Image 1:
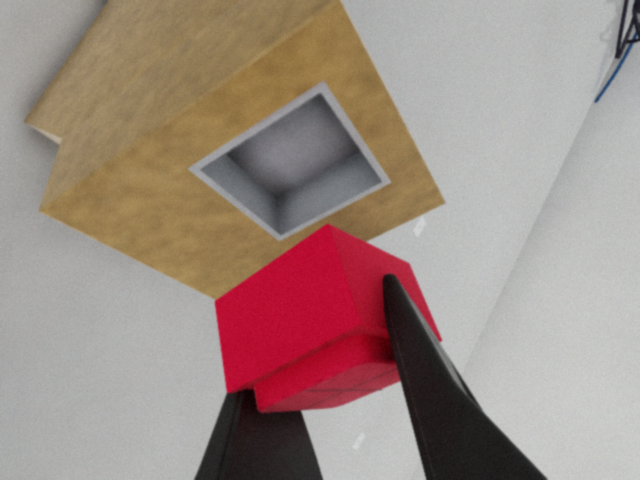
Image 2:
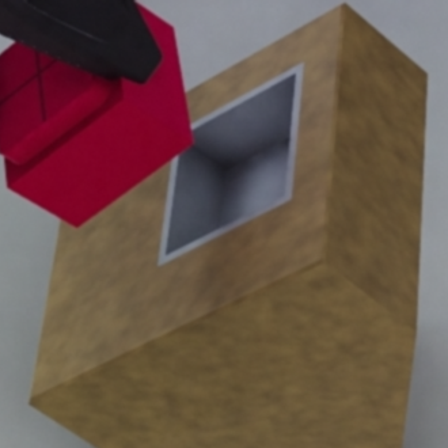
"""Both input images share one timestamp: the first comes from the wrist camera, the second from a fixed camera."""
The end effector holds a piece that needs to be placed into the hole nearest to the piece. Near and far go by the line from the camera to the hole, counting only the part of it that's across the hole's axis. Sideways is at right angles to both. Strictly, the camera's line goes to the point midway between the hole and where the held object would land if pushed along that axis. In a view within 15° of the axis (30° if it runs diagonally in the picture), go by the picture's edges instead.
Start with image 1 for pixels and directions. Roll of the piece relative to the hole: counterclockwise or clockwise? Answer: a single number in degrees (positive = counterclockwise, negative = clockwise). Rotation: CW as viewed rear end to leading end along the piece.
+10

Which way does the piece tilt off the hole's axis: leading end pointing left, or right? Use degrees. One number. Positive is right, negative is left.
-4

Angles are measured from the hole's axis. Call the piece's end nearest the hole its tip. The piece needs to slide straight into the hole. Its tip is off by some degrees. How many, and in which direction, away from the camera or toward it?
6 degrees, toward the camera.

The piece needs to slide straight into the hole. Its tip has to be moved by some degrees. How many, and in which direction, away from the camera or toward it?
6 degrees, away from the camera.

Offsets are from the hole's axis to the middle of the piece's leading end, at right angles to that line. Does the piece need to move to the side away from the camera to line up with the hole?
No

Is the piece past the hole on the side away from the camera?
Yes

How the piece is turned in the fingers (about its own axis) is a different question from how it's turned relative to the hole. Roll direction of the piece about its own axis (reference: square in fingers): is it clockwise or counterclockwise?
counterclockwise
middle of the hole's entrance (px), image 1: [297, 176]
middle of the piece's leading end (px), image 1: [316, 280]
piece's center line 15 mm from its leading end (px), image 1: [335, 345]
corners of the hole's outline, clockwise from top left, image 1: [199, 169], [320, 92], [382, 181], [280, 235]
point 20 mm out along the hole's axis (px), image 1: [310, 239]
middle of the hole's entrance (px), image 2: [230, 164]
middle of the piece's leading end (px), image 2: [126, 127]
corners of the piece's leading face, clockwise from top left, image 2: [62, 112], [174, 26], [194, 144], [76, 229]
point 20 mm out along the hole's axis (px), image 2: [163, 112]
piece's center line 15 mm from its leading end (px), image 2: [72, 93]
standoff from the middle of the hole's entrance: 26 mm
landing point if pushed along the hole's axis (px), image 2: [215, 195]
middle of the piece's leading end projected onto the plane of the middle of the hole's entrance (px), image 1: [299, 196]
